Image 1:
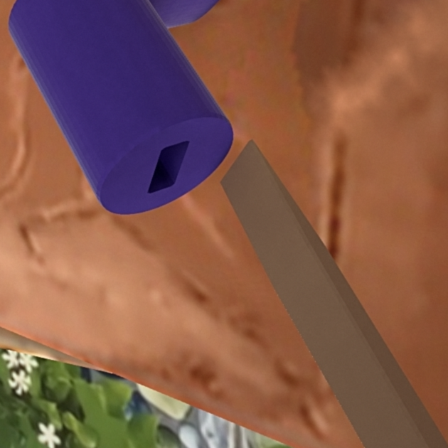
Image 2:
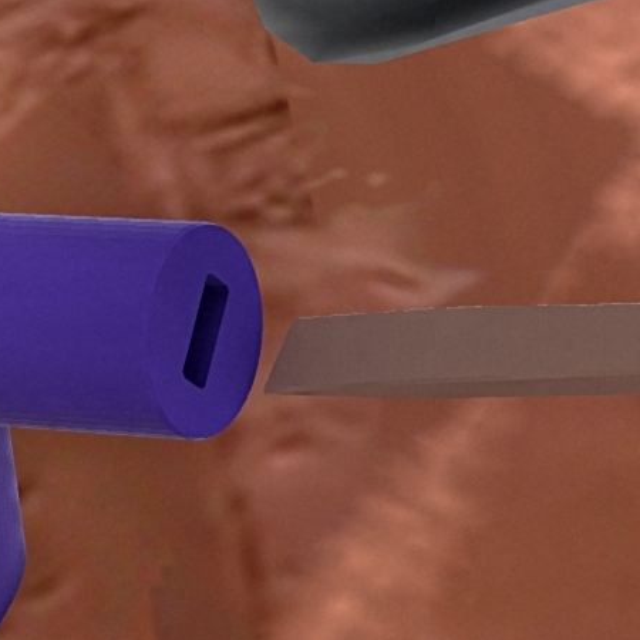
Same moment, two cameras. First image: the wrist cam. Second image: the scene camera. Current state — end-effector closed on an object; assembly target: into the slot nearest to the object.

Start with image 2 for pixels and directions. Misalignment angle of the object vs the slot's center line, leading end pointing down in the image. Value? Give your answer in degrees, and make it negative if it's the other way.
4
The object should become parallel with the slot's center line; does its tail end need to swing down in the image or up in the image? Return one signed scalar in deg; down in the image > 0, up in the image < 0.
4
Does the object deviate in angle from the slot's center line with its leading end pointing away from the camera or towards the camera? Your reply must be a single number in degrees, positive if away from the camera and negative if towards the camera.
3
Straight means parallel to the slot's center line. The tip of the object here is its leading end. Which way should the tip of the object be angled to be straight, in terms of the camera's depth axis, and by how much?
Toward the camera, 3°
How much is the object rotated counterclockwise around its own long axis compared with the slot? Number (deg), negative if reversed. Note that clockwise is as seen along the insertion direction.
-17
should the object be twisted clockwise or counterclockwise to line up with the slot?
counterclockwise
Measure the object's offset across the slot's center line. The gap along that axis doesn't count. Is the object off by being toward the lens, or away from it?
Away from the lens, 7.6 mm.
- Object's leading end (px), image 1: (236, 161)
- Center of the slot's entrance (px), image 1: (168, 167)
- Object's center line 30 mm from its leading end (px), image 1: (374, 393)
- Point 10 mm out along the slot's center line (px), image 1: (209, 237)
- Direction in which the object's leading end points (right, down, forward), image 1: [-0.39, -0.67, 0.63]
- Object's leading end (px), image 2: (280, 356)
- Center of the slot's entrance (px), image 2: (205, 331)
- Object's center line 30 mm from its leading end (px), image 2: (592, 349)
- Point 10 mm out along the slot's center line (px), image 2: (310, 337)
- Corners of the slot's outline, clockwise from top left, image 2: (208, 270), (230, 288), (203, 391), (181, 375)
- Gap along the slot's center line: 2.6 mm
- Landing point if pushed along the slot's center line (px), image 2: (253, 354)
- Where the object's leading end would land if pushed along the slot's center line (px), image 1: (225, 144)
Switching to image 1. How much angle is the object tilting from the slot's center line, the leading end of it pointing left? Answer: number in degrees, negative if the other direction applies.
-2
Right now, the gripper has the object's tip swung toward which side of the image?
Right
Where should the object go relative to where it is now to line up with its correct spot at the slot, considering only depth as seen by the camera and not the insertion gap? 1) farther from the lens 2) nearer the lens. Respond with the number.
2
